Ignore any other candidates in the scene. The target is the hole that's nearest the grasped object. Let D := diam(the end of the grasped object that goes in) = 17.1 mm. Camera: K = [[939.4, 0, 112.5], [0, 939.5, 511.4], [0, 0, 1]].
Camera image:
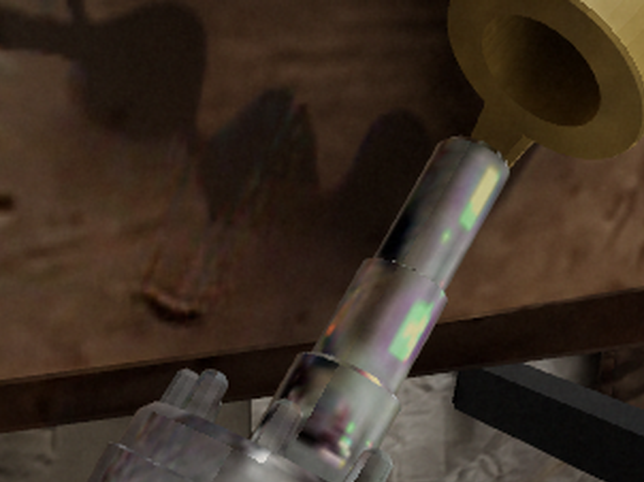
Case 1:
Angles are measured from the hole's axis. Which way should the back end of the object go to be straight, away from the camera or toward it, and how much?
Away from the camera, 2 degrees.
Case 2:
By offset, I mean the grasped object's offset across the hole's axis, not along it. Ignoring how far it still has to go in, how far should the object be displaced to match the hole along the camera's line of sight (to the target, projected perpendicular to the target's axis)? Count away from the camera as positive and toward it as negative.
-8.6 mm
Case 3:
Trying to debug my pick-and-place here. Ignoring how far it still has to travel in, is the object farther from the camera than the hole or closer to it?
Farther
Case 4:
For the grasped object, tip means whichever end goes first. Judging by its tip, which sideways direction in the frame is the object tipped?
Left
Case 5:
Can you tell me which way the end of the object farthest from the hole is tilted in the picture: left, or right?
Right
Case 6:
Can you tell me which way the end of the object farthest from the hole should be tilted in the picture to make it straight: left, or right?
Left
